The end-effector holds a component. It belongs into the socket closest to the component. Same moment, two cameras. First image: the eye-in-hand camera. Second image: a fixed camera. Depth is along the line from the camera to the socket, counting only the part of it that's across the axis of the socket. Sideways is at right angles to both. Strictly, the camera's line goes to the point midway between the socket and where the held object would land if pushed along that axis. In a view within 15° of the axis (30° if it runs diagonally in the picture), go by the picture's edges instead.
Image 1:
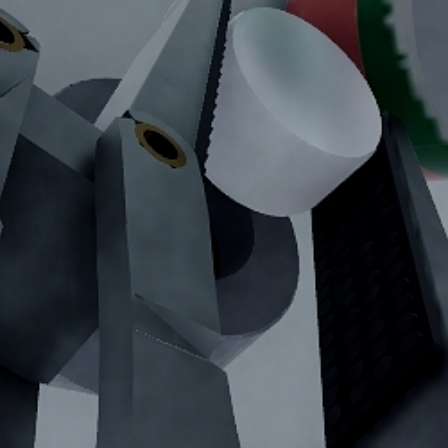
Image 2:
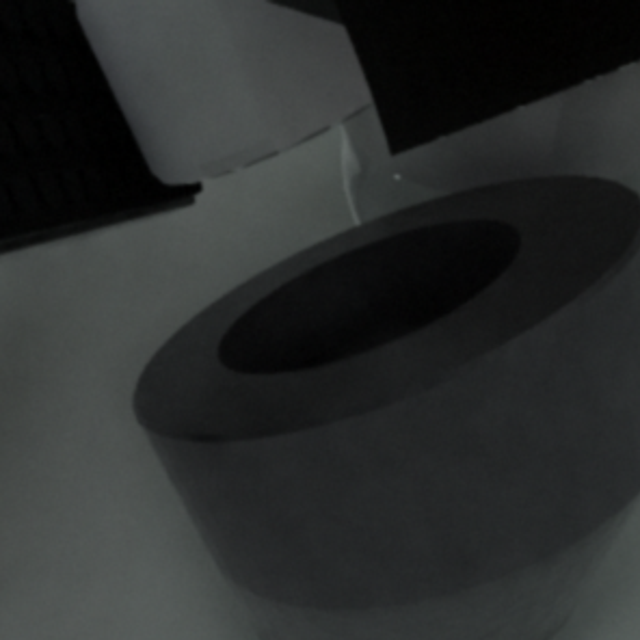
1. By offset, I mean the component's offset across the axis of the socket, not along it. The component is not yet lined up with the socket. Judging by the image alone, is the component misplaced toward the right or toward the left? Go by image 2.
Toward the right

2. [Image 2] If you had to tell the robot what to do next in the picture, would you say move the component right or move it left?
I'd say move it left.

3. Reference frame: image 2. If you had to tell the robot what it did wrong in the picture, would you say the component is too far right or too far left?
I'd say it's too far right.

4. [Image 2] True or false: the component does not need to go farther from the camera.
False

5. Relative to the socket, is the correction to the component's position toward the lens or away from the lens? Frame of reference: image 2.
Away from the lens

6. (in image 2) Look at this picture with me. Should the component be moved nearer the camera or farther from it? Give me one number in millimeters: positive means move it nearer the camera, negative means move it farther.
-2.8 mm

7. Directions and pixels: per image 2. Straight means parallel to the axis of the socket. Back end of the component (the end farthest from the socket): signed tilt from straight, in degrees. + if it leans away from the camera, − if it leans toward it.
-3.0°
